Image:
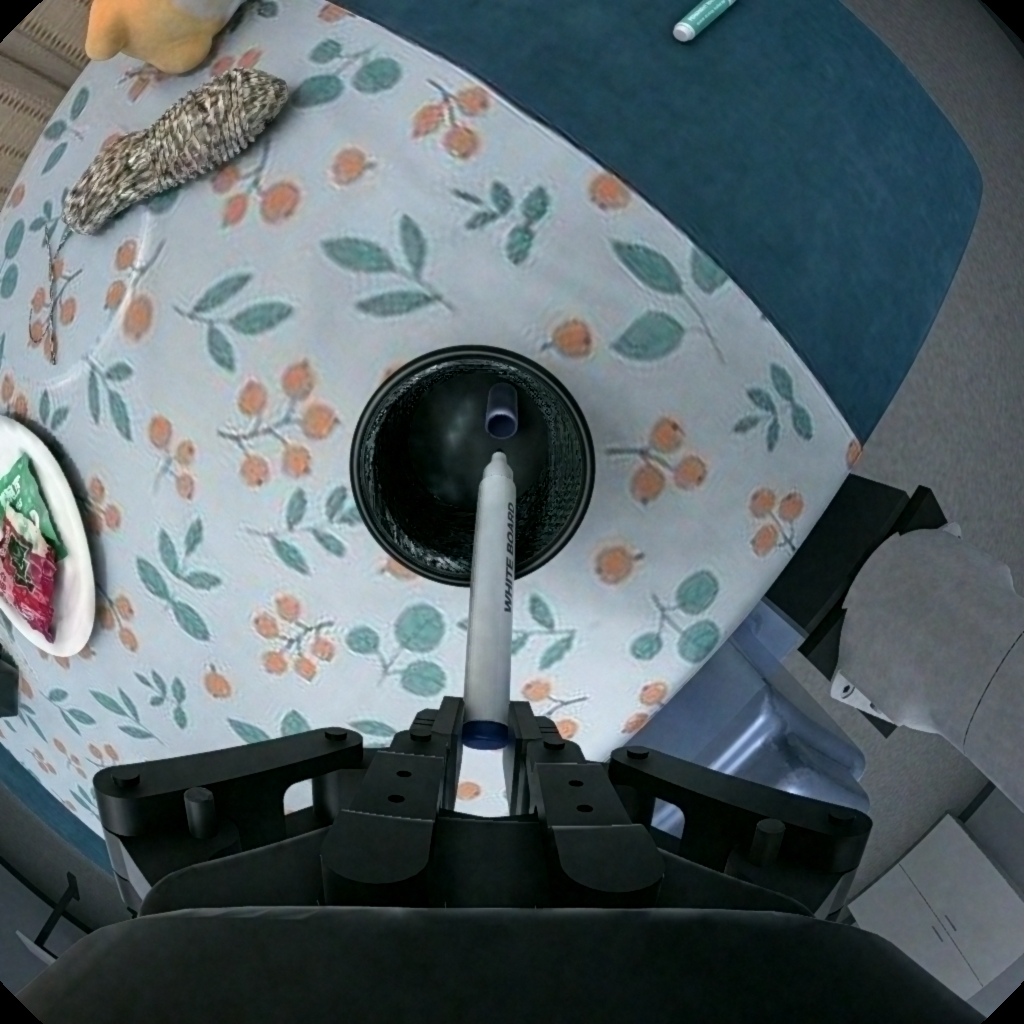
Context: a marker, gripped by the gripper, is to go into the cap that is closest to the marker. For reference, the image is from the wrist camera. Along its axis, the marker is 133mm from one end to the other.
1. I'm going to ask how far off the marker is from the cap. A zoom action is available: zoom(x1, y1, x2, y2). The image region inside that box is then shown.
zoom(440, 390, 560, 510)
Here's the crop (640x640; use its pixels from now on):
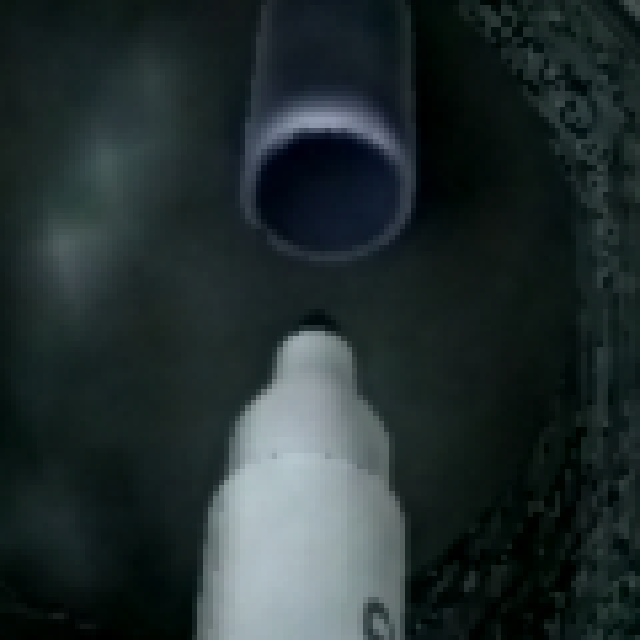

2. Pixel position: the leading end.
x=317, y=316

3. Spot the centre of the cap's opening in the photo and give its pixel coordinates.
x=327, y=195

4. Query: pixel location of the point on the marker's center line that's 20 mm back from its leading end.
x=308, y=472

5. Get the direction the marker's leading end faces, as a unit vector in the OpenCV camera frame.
[0.02, -0.72, 0.69]

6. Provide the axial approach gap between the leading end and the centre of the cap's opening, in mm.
20.0

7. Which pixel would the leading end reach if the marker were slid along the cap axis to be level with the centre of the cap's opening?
x=324, y=179

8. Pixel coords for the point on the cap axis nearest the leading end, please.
x=320, y=332

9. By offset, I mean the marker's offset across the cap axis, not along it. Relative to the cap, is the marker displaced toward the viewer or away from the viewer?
Toward the viewer

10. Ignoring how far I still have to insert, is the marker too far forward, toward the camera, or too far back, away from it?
It's too far forward.

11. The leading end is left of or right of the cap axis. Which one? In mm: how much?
0.3 mm left

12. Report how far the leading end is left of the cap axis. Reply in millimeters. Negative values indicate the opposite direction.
0.3

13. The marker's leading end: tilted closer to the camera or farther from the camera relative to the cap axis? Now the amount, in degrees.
0 deg
